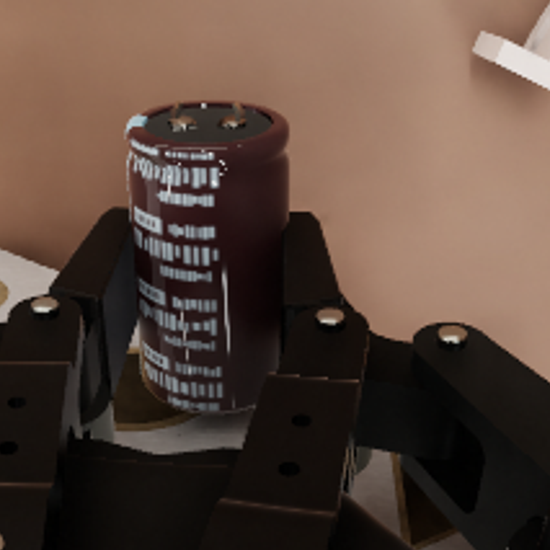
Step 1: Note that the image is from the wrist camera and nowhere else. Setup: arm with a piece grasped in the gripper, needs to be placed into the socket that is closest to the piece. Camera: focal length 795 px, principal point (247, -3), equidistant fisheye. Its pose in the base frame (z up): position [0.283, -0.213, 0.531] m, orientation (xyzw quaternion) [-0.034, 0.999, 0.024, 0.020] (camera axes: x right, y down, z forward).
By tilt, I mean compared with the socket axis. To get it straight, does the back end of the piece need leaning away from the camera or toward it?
Away from the camera

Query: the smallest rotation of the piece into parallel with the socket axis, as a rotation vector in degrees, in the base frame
[6, 0, 0]

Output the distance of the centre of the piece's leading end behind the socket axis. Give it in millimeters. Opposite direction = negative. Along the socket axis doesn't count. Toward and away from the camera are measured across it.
-6.1

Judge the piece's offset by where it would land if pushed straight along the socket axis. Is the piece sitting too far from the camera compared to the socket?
No

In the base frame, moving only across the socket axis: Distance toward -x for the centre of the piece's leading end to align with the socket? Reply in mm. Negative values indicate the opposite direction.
-19.2

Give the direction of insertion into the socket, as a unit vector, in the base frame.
[-0.07, 1.00, 0.00]

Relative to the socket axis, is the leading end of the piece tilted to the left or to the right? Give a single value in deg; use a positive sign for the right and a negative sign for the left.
1

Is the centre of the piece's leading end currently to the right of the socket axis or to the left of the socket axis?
right

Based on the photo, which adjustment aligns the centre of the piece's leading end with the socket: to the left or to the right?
left
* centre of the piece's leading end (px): (214, 372)
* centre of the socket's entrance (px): (134, 385)
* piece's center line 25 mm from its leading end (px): (211, 279)
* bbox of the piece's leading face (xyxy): [142, 335, 286, 416]
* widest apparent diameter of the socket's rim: 144 px
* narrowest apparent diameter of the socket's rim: 71 px
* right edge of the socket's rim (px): (206, 384)
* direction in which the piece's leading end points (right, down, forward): [0.01, 0.99, 0.15]
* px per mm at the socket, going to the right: 4.3
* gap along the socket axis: 6.5 mm
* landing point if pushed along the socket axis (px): (214, 396)
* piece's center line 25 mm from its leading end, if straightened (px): (212, 273)
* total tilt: 6°
